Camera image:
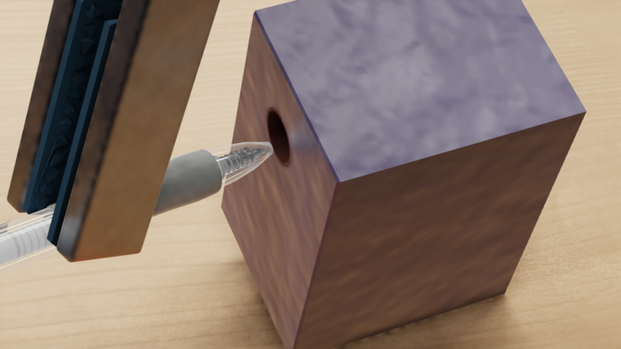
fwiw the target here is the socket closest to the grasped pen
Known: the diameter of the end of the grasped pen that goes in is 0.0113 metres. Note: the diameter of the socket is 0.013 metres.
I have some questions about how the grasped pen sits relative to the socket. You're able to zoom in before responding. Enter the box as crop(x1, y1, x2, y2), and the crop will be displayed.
crop(140, 0, 390, 250)
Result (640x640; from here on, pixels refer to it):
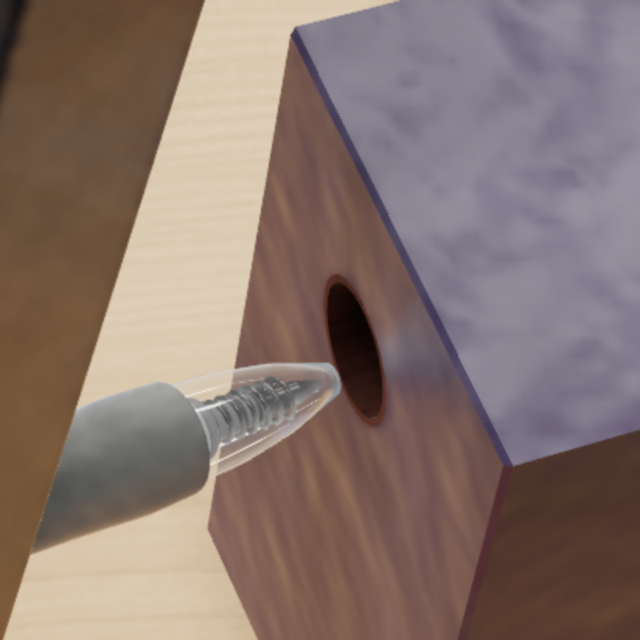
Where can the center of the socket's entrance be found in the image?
(354, 350)
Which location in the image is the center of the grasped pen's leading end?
(330, 379)
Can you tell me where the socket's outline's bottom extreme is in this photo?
(373, 418)
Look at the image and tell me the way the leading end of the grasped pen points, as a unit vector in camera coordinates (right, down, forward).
[0.78, -0.31, 0.55]
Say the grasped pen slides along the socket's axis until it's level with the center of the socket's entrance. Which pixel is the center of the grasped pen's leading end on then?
(348, 374)
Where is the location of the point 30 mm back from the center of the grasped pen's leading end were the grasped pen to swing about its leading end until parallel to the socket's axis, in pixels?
(25, 463)
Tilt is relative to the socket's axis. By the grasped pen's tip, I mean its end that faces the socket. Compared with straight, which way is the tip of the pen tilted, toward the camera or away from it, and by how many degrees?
Away from the camera, 15°
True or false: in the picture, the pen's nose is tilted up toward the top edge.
True
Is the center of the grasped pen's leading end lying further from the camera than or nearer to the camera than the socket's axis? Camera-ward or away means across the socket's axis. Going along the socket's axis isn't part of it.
Further
